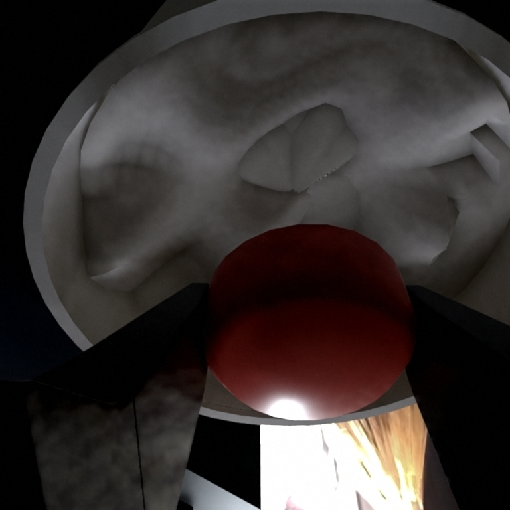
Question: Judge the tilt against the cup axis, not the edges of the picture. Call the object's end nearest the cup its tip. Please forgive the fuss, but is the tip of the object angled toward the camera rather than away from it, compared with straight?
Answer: No

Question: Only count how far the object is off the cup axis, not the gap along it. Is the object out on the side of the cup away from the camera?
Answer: Yes

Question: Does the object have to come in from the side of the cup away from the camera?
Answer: Yes
